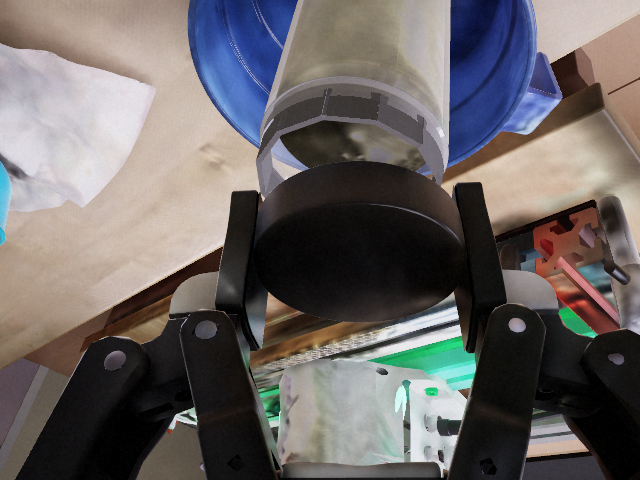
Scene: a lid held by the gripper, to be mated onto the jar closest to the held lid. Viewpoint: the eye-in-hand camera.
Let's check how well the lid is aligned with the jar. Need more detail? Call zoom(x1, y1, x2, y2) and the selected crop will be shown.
zoom(200, 30, 530, 360)
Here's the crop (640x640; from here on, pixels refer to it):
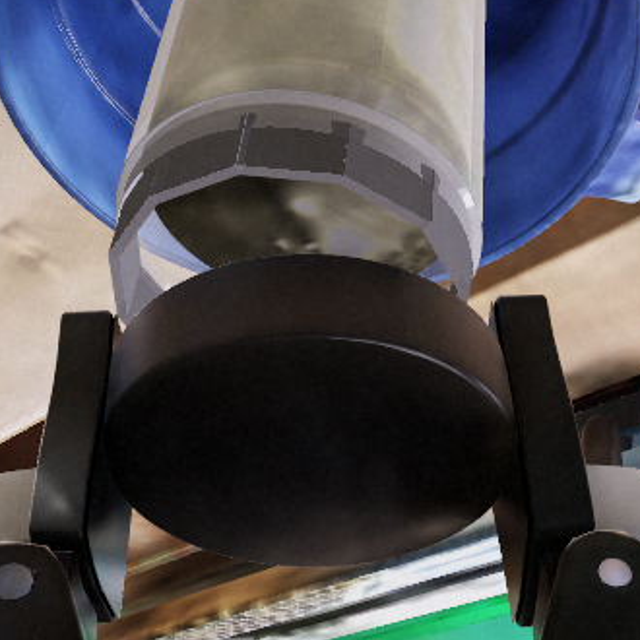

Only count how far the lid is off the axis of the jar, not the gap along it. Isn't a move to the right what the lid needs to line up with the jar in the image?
No

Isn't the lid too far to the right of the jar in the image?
Yes

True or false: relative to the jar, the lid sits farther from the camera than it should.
True

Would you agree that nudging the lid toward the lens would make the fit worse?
No

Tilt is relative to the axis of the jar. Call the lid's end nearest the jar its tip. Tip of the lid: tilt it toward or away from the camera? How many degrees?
Toward, 3°
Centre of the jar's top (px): [284, 304]
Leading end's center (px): [306, 389]
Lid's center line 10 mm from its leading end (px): [307, 449]
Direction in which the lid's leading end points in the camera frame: [0.02, -0.78, 0.62]
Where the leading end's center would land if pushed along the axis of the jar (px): [309, 364]
